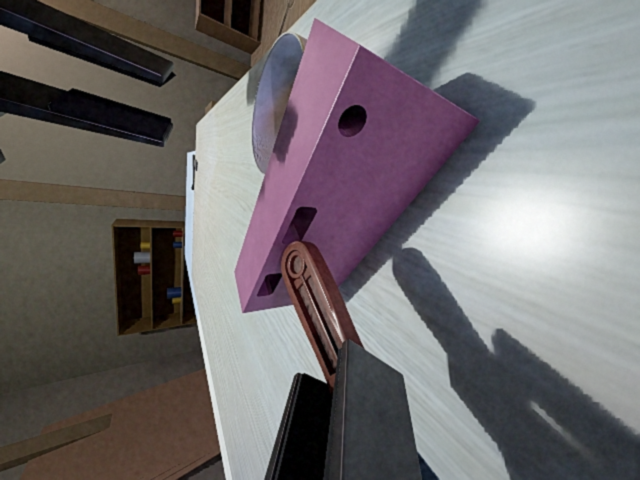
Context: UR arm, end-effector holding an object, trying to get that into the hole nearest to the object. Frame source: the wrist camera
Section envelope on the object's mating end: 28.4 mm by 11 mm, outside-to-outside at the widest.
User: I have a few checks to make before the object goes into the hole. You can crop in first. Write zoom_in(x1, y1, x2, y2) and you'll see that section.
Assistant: zoom_in(210, 200, 400, 390)
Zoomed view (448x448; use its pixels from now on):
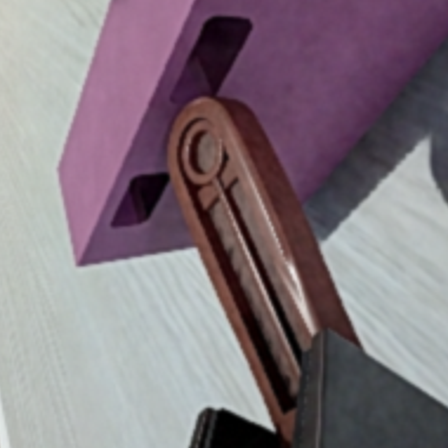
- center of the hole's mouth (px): (210, 63)
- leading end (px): (195, 109)
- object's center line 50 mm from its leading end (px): (274, 288)
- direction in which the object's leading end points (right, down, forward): [-0.40, -0.75, 0.52]
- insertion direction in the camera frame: [-0.37, -0.74, 0.56]
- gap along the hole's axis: 2.9 mm
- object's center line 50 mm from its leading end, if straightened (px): (266, 289)
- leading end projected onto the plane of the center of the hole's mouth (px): (192, 101)
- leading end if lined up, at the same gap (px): (214, 71)

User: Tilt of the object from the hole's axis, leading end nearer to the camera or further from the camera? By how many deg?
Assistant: nearer, 2°

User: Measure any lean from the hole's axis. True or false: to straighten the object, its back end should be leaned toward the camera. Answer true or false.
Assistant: true

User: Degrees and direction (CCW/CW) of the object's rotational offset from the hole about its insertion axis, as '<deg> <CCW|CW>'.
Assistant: 12 CW

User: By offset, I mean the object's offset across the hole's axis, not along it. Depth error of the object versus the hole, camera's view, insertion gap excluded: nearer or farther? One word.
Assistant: farther

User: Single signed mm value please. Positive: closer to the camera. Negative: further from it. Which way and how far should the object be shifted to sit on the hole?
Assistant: 12.0
